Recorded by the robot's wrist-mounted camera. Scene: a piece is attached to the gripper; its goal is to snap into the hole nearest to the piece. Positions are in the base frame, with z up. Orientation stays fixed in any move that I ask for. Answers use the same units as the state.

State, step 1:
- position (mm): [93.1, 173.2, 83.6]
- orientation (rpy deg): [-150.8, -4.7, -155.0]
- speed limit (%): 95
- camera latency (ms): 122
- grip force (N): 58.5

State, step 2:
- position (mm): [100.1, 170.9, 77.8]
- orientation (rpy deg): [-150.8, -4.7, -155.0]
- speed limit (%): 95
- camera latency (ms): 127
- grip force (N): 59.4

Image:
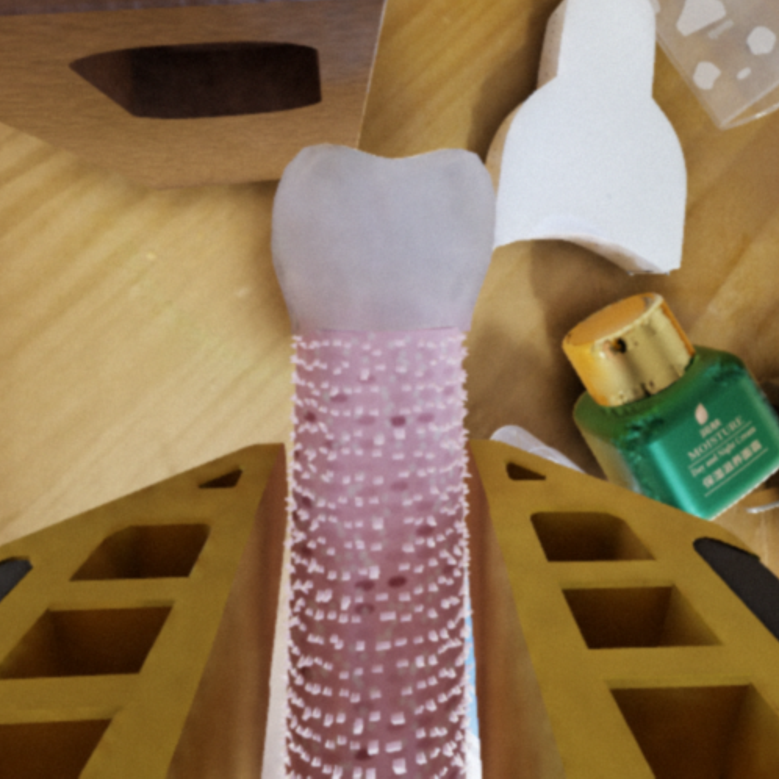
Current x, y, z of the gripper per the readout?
[100.1, 170.9, 77.8]
